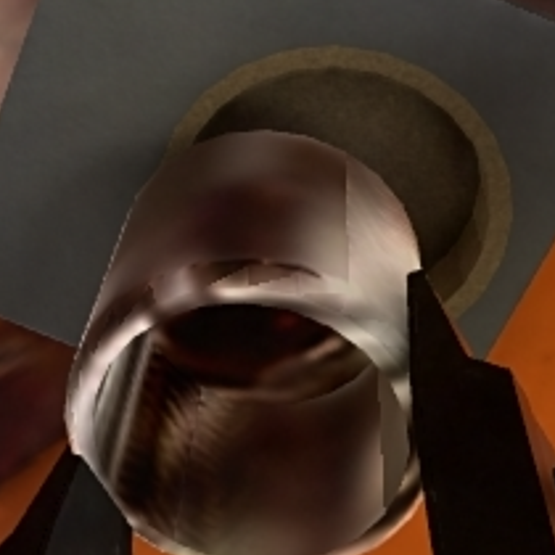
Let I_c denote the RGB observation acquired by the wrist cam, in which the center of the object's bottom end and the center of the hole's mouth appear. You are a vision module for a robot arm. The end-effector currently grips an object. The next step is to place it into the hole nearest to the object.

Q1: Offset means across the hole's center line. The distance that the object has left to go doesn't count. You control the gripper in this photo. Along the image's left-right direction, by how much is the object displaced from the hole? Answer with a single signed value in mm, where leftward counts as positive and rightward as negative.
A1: +10.5 mm

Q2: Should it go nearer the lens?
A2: Yes
